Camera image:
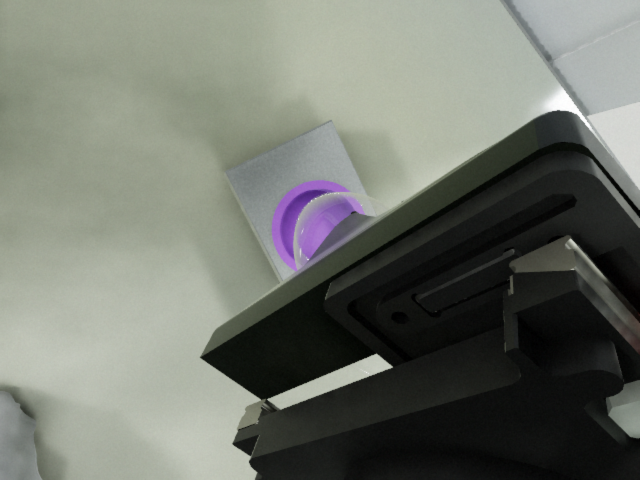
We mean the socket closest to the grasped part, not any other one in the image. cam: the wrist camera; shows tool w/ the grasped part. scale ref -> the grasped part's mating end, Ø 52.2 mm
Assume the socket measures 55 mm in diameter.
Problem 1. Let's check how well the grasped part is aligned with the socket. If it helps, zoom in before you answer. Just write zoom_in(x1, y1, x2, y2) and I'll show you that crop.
zoom_in(250, 160, 400, 310)
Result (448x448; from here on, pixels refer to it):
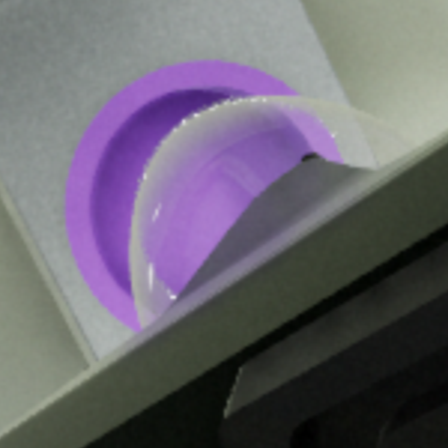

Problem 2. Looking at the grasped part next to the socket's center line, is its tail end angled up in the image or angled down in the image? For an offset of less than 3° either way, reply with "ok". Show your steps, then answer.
Leading end at (249, 211)
10 mm back along its center line: (260, 223)
If it were straight, that would be at (261, 213)
The difference has a component of 10.5 px down in the image
At about 5.14 px/mm, that's 10.5 / 5.14 = 2.0 mm
Its tail end leans asin(2.0 / 10) = 12° that way, so its leading end points up in the image
So: Down
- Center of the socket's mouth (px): (210, 206)
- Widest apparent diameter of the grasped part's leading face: 235 px
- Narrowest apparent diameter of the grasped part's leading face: 222 px
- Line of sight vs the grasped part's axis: 18°
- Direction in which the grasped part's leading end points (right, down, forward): [-0.18, -0.25, 0.95]

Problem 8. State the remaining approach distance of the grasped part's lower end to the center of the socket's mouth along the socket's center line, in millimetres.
Hard to tell when looking along the axis: roughly 18 to 51 mm. A side view would help.
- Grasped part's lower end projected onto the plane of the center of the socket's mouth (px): (210, 206)
